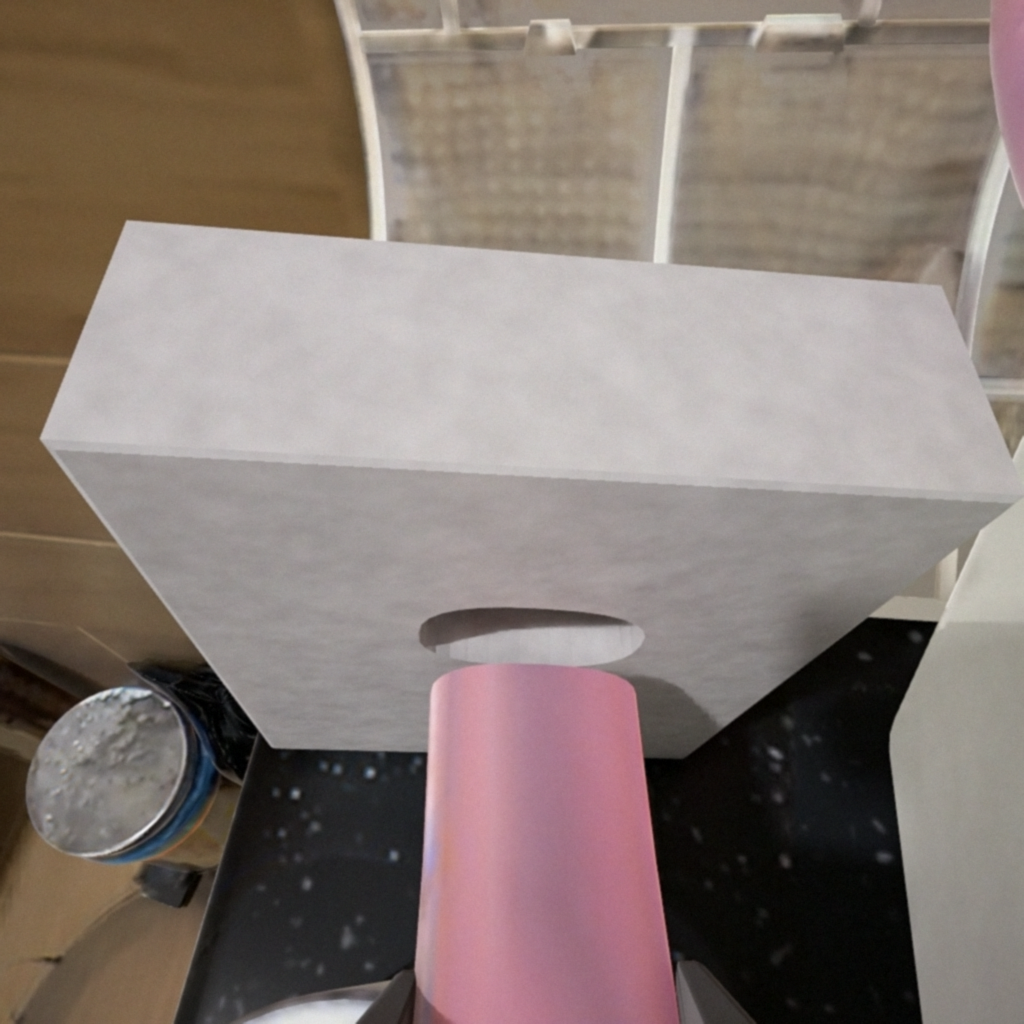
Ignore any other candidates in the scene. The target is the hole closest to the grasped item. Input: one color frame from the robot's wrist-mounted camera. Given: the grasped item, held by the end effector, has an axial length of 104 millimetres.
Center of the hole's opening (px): (531, 639)
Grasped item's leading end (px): (532, 698)
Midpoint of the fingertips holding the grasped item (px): (548, 1007)
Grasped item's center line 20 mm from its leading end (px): (537, 818)
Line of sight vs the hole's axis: 69.1 degrees
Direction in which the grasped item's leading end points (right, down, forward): [-0.01, -0.74, 0.67]
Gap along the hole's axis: 10.3 mm
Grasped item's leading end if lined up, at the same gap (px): (531, 697)
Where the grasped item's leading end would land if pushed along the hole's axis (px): (532, 640)
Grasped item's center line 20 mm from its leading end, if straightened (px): (534, 825)
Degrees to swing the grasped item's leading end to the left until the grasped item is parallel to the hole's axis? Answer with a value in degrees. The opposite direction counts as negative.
-1.3
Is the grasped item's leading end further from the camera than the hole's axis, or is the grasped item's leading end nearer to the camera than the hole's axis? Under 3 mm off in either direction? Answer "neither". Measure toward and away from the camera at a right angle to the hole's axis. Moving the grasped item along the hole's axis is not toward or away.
neither
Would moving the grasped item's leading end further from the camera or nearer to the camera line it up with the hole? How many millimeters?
0.5 mm nearer
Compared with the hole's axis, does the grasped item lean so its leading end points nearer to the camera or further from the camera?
Further
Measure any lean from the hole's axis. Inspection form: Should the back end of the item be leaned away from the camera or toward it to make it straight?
The back end should be leaned 11.3° away from the camera.
